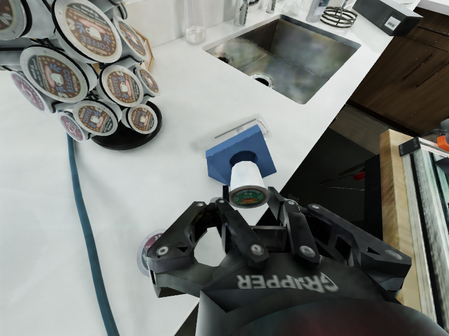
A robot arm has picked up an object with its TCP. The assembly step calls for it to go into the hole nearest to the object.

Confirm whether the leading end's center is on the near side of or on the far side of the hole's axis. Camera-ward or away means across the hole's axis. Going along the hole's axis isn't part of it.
Far side

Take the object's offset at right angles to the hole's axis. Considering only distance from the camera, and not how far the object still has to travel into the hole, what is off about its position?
It is too far from the camera

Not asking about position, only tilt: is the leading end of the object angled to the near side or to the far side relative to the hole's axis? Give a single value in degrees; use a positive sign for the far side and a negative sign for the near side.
0

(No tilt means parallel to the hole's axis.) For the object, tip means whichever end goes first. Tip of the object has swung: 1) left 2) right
2

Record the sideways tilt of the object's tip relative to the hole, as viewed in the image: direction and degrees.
Right, 7°
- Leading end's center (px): x=244, y=170
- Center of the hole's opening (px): x=243, y=162
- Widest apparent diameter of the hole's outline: 30 px
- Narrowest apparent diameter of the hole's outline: 21 px
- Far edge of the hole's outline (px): x=246, y=171
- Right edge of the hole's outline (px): x=257, y=157
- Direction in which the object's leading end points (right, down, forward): [0.01, -0.72, 0.70]
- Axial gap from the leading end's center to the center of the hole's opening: 3 mm
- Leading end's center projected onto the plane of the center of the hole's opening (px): x=244, y=168
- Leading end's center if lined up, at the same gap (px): x=243, y=163
